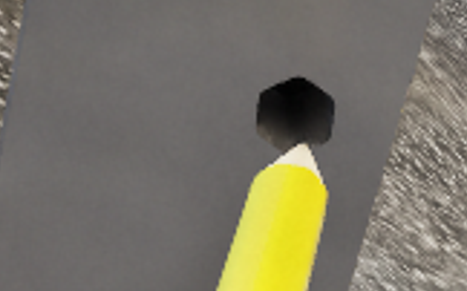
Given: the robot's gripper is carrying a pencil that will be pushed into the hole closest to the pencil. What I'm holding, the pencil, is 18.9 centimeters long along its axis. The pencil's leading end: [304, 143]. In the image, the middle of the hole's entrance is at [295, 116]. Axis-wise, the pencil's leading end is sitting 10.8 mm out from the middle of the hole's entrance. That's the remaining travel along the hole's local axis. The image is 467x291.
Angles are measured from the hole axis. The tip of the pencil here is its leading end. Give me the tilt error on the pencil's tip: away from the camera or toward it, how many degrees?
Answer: Away from the camera, 2°
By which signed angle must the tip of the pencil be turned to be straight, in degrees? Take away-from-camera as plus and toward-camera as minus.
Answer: -2°
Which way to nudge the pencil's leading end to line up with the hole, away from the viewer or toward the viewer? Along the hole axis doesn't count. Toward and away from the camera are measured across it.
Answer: away
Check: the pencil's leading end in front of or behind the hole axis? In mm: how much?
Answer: in front, 1.6 mm
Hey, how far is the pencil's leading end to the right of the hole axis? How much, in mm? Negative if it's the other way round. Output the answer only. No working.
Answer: +0.8
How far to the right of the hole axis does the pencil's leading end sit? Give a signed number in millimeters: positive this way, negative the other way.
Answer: +0.8
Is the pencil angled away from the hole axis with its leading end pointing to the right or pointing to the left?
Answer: right
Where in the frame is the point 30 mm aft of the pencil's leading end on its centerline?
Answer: [268, 272]
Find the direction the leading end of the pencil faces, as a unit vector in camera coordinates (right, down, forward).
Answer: [0.08, -0.51, 0.86]
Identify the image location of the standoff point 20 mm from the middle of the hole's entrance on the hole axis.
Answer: [299, 198]
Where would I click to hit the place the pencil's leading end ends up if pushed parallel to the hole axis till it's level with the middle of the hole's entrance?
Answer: [301, 101]
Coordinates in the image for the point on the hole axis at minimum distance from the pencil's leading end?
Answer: [297, 159]
